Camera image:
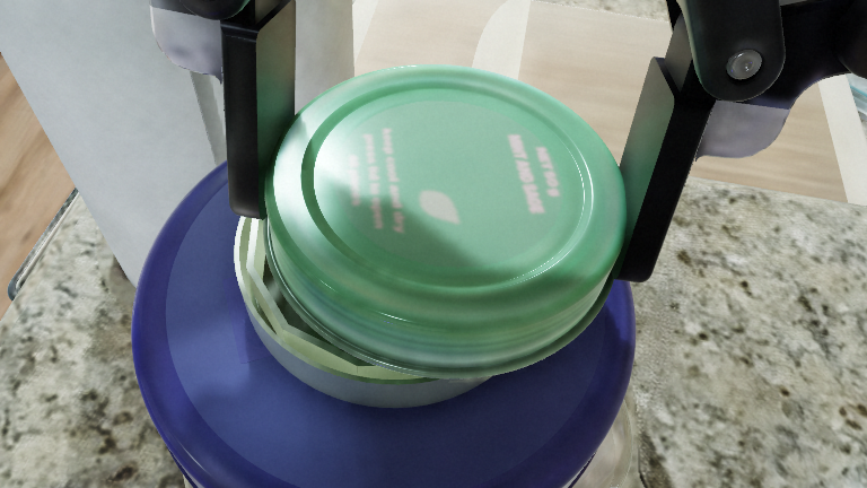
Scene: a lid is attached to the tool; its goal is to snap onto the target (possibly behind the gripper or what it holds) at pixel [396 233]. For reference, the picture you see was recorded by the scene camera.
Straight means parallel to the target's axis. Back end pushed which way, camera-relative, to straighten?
Toward the camera.
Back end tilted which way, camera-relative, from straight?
Away from the camera.
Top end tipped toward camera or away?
away
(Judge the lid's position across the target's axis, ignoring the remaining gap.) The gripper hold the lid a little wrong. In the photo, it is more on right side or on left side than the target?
Right side
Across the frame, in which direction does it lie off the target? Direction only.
right
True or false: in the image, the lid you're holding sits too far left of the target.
False
